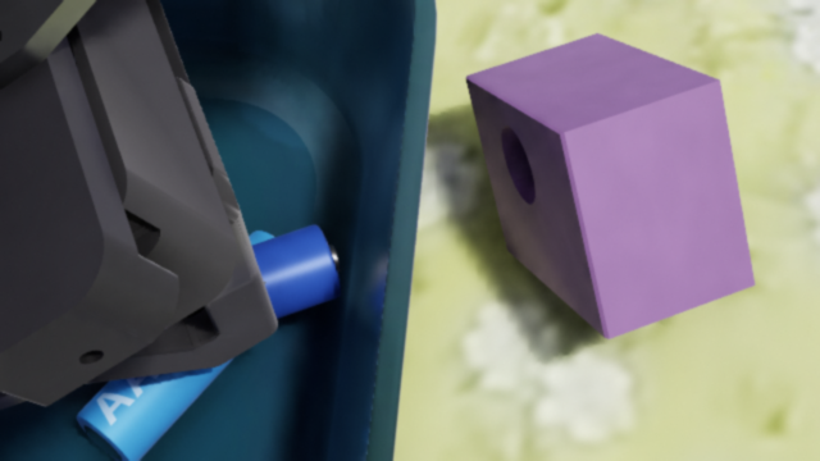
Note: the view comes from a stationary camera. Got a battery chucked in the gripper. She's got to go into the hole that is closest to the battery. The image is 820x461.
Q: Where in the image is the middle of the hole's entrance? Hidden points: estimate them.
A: (518, 165)
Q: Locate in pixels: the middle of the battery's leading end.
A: (336, 257)
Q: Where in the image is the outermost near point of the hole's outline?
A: (528, 161)
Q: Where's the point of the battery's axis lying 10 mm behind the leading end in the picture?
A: (284, 275)
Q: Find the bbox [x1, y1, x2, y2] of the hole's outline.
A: [501, 125, 535, 204]
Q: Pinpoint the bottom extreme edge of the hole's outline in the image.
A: (531, 204)
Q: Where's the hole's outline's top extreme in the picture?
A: (504, 125)
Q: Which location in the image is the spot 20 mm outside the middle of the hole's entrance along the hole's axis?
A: (414, 200)
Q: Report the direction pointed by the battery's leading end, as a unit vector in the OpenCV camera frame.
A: [0.93, -0.32, 0.18]
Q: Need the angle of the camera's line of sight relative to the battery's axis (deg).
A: 83
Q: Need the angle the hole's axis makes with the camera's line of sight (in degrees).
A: 75
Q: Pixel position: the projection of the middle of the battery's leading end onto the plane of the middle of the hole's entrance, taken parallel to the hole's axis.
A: (519, 194)
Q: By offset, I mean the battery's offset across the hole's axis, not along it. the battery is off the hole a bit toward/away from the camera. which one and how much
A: away, 5.7 mm
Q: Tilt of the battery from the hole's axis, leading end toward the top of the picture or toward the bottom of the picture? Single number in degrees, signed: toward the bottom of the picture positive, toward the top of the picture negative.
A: 0
